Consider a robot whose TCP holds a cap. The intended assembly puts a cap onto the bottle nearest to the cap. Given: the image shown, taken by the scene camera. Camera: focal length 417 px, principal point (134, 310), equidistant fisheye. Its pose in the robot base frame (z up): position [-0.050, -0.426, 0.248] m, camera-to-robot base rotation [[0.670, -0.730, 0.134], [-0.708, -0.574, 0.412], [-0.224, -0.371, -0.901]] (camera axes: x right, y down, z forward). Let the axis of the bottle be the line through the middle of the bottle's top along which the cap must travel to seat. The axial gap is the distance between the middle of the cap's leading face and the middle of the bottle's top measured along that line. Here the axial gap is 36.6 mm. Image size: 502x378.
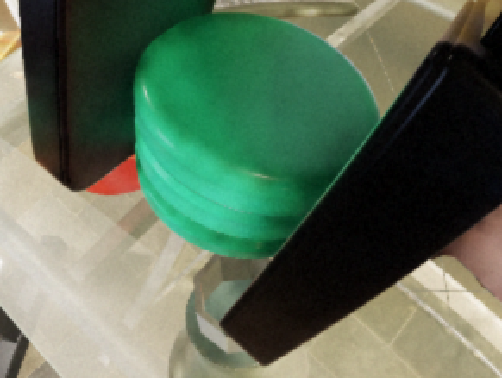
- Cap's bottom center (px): (238, 167)
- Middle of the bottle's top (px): (241, 289)
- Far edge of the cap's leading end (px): (236, 95)
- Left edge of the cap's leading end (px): (136, 158)
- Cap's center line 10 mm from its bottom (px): (255, 115)
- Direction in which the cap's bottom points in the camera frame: [0.03, 0.25, 0.97]
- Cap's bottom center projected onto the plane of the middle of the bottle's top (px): (239, 289)
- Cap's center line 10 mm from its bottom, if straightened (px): (235, 107)
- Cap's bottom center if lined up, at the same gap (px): (240, 167)
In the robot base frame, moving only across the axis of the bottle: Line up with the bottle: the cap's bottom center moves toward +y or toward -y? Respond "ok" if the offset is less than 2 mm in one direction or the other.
ok
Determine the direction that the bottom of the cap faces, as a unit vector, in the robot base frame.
[-0.04, 0.23, -0.97]
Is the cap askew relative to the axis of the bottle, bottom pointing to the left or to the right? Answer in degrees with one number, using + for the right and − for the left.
-12.1
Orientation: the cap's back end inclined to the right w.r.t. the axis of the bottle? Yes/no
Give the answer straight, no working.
Yes
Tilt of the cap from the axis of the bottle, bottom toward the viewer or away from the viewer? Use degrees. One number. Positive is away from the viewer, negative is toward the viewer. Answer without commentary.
6.4
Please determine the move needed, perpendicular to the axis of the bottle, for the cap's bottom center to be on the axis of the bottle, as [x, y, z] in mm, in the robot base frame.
[0.1, -0.3, 0.0]
